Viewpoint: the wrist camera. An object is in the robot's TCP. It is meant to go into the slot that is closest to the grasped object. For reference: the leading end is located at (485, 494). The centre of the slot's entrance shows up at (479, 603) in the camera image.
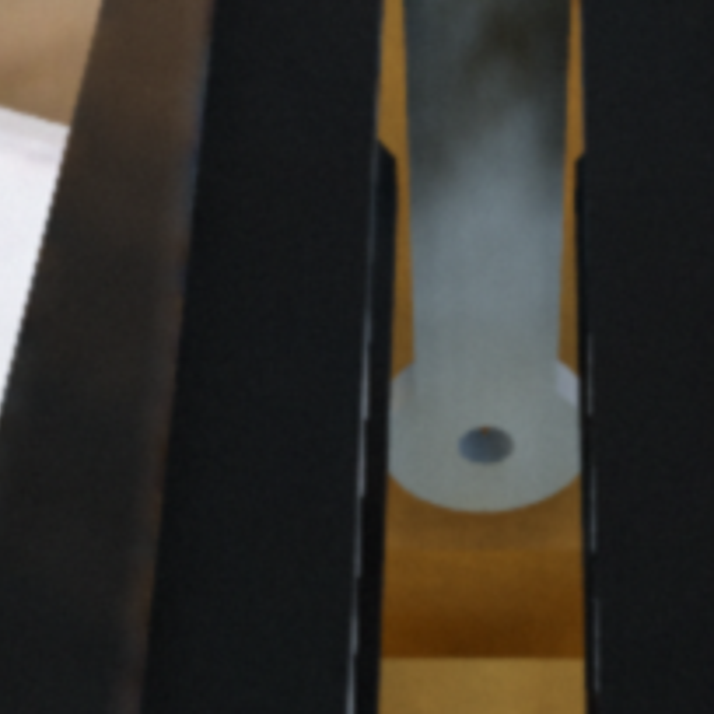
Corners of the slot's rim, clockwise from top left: (335, 549), (624, 550), (629, 659), (329, 658)
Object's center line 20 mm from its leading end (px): (485, 251)
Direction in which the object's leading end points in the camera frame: [-0.01, 0.71, 0.70]
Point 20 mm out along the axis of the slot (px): (480, 367)
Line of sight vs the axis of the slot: 39°
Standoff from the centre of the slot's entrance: 7.3 mm
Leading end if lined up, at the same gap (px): (480, 521)
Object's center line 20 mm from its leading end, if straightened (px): (486, 244)
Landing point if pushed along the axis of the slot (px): (484, 576)
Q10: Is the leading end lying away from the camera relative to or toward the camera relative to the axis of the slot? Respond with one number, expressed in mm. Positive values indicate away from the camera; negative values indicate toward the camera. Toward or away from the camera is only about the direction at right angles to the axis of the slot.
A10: 2.0
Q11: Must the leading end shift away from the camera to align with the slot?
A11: No
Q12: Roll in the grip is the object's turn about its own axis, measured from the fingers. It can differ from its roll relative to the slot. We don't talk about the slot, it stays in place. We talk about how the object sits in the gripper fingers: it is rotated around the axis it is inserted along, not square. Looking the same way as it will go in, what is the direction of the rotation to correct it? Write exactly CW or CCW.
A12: CW
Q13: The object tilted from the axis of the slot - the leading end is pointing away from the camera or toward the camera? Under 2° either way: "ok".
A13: ok
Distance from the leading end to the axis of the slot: 2.0 mm
